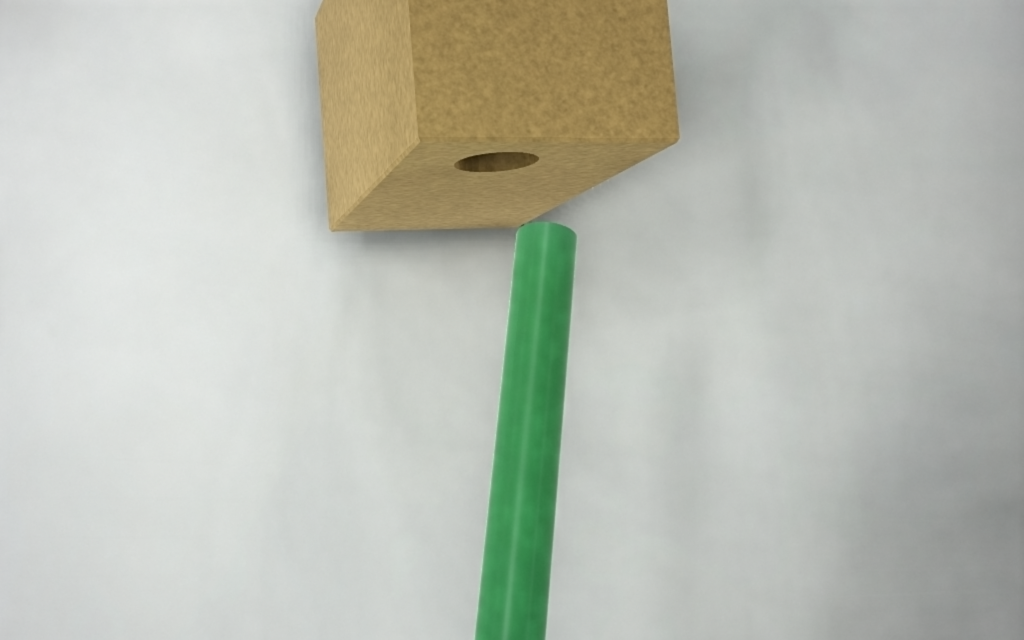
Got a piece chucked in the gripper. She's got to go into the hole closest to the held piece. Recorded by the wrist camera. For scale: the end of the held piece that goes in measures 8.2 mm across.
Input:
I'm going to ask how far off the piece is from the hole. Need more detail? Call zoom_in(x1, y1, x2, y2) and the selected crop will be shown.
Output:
zoom_in(350, 10, 730, 390)
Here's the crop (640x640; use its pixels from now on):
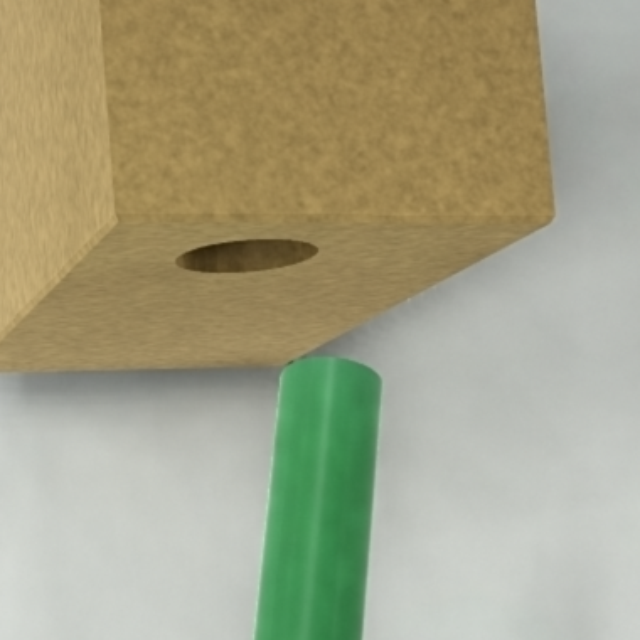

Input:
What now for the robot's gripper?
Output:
Swing the piece's back end 10° right and 19° away from the camera, pivoting on its leading end. Shift the piece 0.60 cm left and 0.75 cm away from the camera. Then guide it straight in.
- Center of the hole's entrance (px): (246, 256)
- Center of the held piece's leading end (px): (331, 381)
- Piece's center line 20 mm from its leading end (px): (308, 623)
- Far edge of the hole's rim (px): (249, 271)
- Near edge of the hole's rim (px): (243, 240)
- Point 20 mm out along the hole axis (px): (266, 498)
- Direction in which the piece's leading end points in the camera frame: [0.10, -0.91, 0.39]
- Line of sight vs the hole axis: 77°
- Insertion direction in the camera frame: [-0.08, -0.99, 0.07]
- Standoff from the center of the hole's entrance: 1.20 cm
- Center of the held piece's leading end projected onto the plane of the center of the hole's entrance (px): (319, 229)
